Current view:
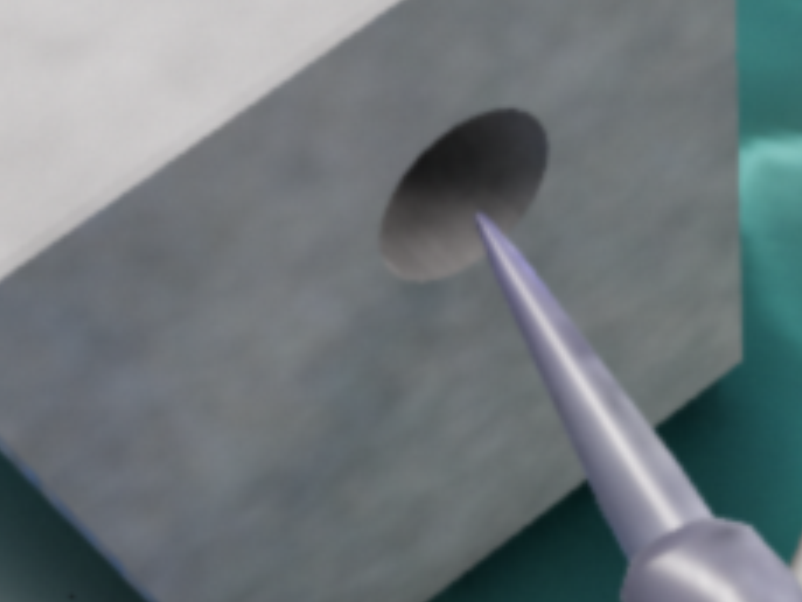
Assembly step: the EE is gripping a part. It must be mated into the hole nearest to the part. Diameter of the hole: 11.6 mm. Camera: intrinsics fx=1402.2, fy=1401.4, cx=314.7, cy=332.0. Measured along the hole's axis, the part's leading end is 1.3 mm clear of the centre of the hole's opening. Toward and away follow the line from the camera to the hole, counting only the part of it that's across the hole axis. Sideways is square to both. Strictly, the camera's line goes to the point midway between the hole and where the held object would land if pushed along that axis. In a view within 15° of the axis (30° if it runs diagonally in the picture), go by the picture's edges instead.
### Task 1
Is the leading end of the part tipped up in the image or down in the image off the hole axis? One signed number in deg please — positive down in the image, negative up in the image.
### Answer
-13.7
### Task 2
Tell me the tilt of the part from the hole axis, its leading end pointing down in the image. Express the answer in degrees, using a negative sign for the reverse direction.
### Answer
-13.7
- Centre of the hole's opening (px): [465, 198]
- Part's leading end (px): [478, 215]
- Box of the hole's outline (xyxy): [379, 109, 548, 281]
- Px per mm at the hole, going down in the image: 18.1
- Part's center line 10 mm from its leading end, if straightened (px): [595, 327]
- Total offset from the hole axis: 0.000 m
